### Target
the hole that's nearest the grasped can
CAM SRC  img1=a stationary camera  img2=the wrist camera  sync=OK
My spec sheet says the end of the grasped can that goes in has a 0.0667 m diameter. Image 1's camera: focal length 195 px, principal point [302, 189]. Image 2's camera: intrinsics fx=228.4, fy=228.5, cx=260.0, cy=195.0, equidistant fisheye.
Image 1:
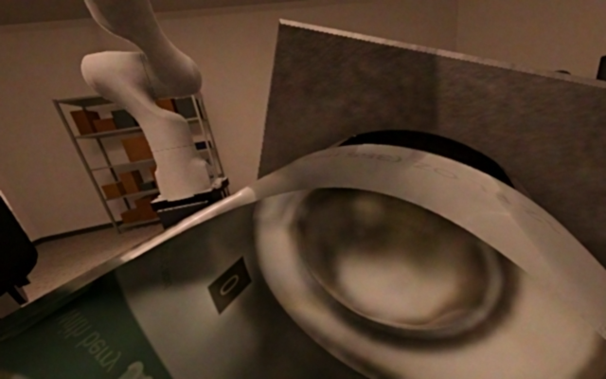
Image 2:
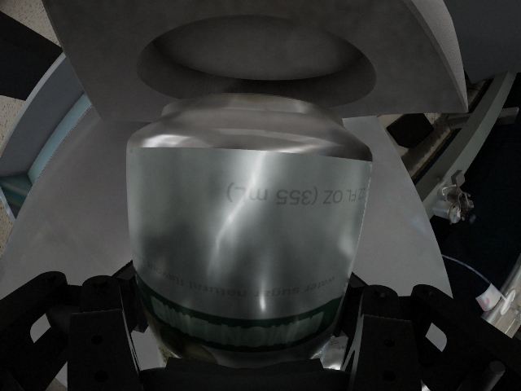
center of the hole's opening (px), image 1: [381, 244]
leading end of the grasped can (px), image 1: [373, 260]
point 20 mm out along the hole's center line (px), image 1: [363, 292]
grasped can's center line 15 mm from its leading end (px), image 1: [357, 307]
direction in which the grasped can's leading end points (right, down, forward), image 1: [0.51, -0.37, 0.77]
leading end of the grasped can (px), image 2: [252, 112]
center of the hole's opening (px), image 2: [254, 83]
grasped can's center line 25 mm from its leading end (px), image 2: [246, 198]
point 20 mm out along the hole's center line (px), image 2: [250, 150]
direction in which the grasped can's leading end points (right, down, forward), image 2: [0.07, -0.98, -0.19]
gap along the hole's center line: 9.0 mm
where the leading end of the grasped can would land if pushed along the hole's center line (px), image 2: [254, 82]
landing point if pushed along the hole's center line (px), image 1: [380, 242]
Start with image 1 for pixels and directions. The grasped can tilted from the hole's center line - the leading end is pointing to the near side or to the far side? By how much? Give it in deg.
3 degrees to the near side
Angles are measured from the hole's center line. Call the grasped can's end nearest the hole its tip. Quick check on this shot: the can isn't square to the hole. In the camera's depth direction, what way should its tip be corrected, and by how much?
Away from the camera, 3°
